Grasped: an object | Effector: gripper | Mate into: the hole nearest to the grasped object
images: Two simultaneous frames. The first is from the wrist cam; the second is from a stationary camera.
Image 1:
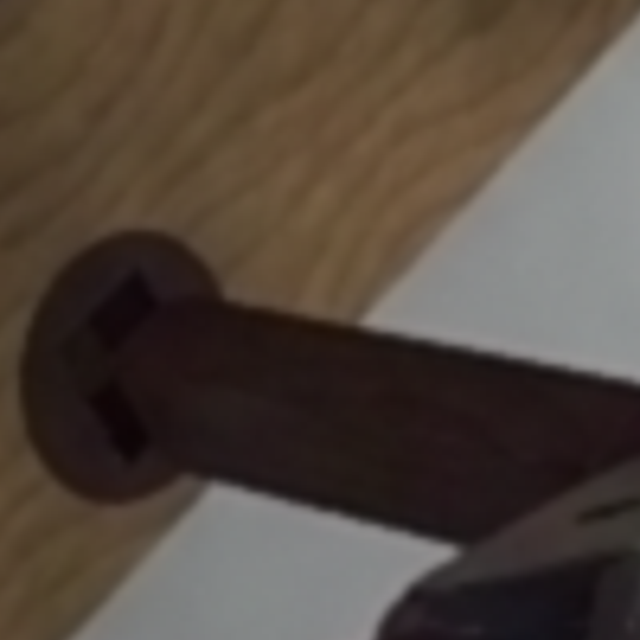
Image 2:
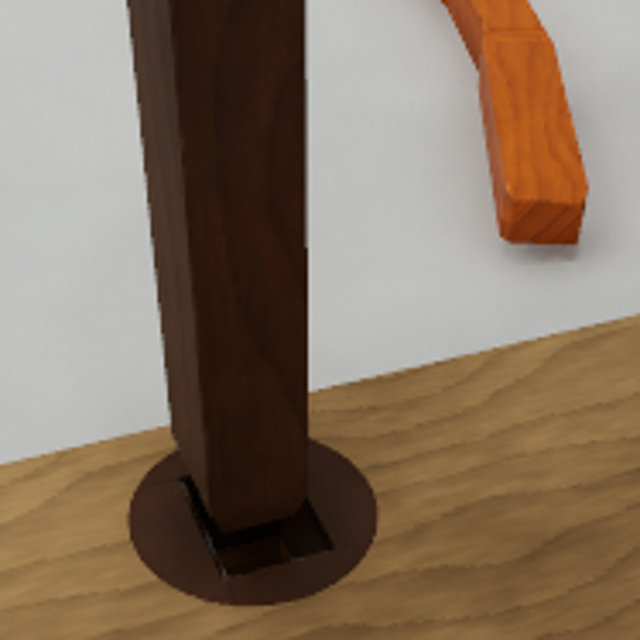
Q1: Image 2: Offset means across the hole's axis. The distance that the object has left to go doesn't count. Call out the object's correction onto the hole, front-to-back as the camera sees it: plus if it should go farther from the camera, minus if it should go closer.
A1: -1.4 mm
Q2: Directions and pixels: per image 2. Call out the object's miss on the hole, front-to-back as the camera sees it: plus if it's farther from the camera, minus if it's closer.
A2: +1.4 mm
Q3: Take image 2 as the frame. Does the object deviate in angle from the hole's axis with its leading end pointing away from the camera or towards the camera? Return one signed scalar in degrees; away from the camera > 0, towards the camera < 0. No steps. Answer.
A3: -2
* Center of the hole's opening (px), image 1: [131, 367]
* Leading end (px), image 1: [159, 377]
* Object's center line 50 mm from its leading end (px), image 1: [539, 465]
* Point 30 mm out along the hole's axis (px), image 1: [340, 408]
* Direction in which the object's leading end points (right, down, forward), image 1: [-0.75, -0.10, 0.65]
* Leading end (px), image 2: [240, 489]
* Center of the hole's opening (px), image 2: [253, 512]
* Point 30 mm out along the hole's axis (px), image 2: [244, 287]
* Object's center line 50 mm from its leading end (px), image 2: [215, 42]
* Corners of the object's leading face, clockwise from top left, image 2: [181, 461], [260, 443], [301, 518], [217, 539]
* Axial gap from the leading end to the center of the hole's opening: 2.3 mm
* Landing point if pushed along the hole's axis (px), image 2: [240, 504]
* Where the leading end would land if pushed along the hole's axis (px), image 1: [144, 374]
